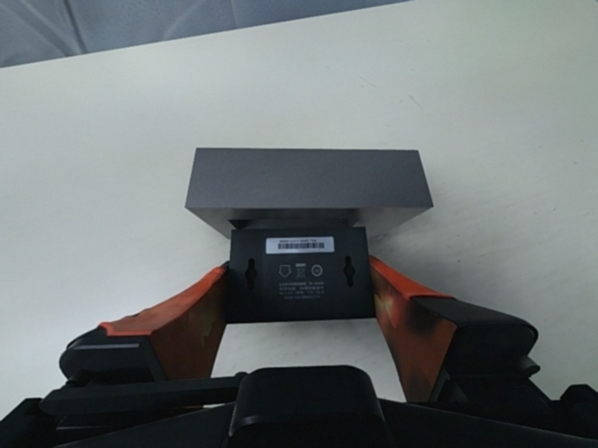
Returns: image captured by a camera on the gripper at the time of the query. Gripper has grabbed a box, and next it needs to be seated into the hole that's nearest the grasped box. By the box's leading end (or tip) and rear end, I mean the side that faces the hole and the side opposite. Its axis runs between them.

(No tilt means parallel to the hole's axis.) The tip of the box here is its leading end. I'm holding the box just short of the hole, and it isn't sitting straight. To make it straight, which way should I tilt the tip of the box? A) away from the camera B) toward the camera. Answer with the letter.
A
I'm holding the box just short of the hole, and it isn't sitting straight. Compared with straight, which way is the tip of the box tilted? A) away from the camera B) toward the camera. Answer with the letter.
B
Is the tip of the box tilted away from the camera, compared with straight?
No
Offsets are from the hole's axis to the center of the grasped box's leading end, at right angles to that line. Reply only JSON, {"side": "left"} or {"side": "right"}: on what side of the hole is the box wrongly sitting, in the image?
{"side": "right"}
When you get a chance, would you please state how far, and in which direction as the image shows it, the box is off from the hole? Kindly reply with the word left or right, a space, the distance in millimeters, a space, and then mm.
right 2.7 mm
